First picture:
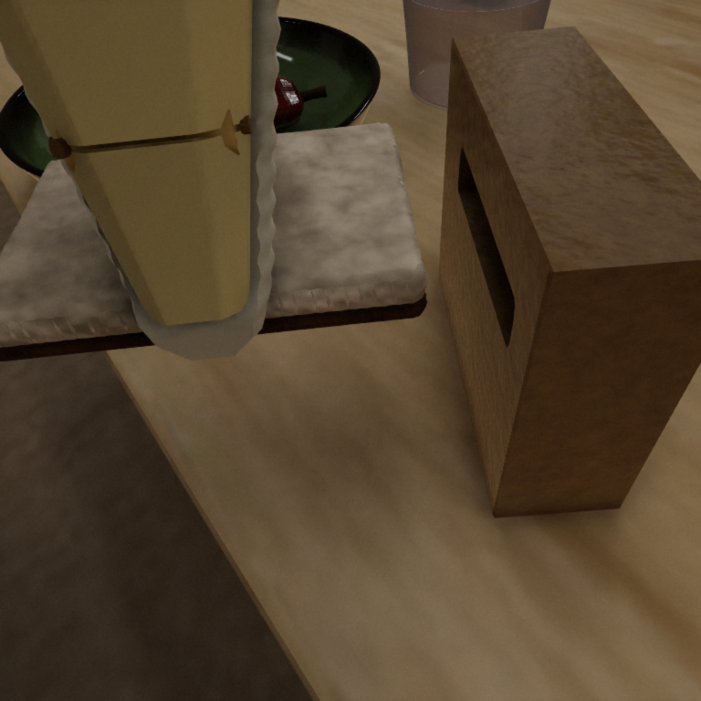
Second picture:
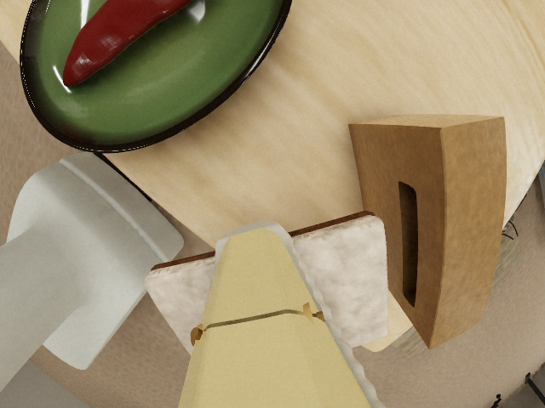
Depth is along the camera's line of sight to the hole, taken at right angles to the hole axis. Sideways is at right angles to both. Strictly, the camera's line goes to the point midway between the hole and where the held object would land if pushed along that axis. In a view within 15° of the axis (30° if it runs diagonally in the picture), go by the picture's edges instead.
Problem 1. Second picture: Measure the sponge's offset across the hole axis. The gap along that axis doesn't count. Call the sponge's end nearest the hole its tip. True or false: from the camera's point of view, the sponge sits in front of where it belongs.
True

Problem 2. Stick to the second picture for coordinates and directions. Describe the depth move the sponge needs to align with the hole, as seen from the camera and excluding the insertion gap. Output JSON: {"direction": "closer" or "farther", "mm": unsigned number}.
{"direction": "farther", "mm": 8.7}

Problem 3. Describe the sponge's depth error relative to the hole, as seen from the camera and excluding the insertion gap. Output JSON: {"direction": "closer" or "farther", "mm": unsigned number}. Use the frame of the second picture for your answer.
{"direction": "closer", "mm": 8.7}

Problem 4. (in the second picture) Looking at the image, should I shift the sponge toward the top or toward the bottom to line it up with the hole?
Shift it toward the top of the image.

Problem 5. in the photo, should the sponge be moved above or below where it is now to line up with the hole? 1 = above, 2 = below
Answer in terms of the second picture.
1
